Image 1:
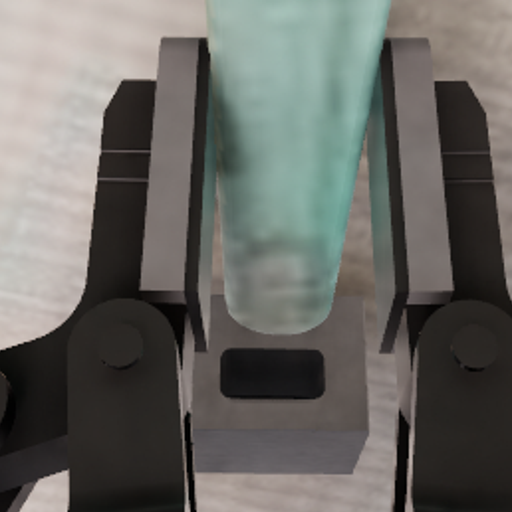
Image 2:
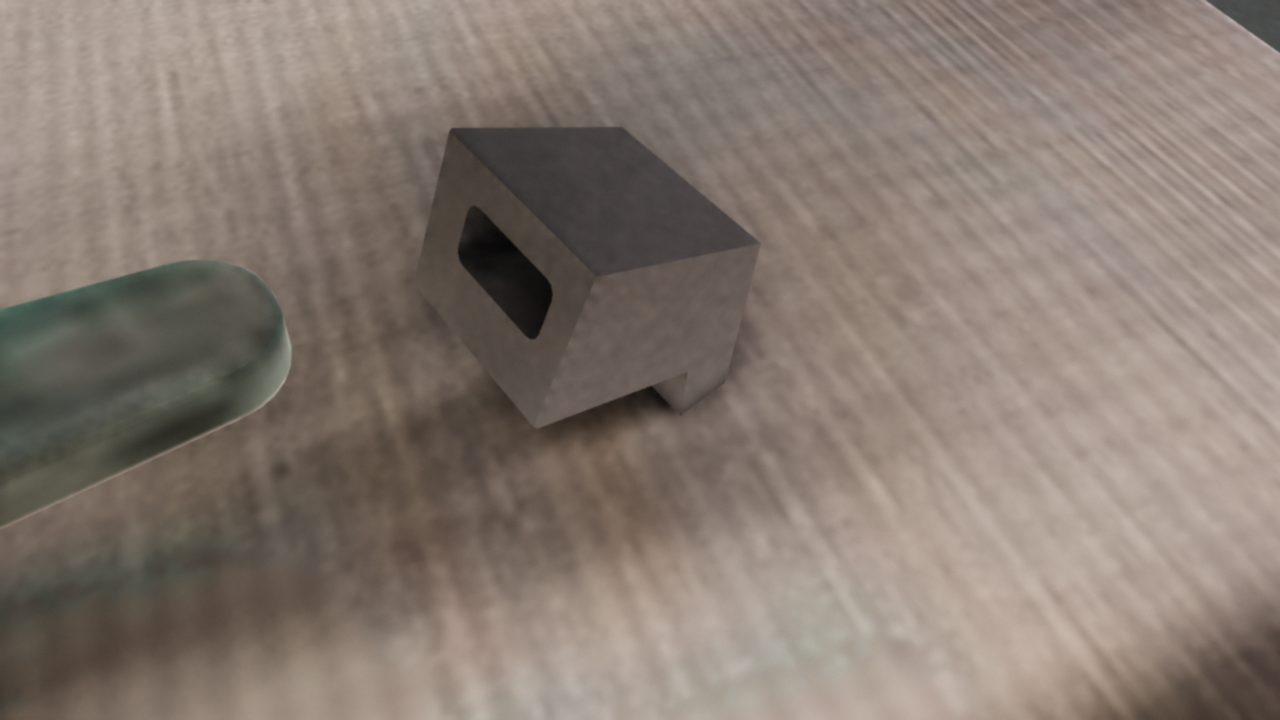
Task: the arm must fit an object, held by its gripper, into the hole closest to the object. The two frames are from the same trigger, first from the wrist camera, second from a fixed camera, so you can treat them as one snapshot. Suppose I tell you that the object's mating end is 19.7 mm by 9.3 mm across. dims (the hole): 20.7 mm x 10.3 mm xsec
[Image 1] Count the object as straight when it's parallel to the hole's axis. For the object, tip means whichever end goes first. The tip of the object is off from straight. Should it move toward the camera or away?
away
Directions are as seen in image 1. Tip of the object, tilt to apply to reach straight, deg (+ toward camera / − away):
-14°
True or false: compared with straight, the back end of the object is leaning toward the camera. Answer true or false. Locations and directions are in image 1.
false
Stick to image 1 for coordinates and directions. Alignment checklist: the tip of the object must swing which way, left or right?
left
